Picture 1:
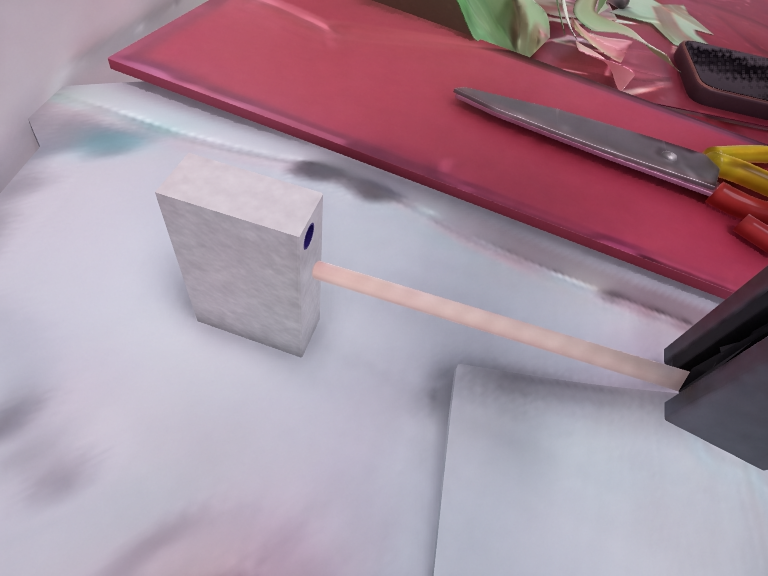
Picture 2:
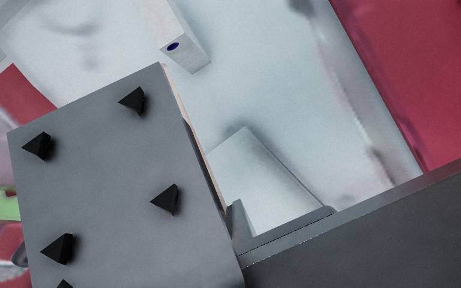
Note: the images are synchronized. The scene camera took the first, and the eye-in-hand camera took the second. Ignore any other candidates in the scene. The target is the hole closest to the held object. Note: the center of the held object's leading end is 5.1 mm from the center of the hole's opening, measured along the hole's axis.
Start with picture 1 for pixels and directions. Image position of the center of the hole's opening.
(308, 236)

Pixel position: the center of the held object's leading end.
(315, 269)

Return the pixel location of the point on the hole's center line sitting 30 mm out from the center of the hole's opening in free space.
(432, 274)

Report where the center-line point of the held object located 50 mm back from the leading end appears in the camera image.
(542, 338)

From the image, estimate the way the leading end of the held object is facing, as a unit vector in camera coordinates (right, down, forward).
[-0.93, -0.28, 0.22]

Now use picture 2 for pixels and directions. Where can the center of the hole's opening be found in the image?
(172, 46)

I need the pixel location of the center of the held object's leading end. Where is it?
(161, 65)

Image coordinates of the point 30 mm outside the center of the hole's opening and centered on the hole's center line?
(202, 99)

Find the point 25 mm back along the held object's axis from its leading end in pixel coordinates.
(180, 110)

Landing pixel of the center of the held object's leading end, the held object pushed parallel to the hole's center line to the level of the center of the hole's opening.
(156, 56)

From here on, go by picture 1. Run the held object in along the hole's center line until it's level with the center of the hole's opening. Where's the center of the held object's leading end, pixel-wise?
(293, 262)

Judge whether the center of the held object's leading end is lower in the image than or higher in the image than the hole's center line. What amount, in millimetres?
Lower, 6.7 mm

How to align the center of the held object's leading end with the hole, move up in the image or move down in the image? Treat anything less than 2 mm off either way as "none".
Up

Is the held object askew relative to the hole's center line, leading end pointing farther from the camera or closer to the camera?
Farther

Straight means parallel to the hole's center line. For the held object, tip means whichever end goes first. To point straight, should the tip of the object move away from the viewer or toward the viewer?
toward

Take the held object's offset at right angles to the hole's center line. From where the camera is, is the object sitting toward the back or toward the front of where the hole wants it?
front

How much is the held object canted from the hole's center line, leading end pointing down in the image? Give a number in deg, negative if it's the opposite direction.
1

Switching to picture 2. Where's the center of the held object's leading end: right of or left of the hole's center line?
Left

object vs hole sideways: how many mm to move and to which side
9.1 mm, right

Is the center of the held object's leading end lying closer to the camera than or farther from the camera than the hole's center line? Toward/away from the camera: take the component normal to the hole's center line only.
Farther

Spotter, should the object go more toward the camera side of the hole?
Yes
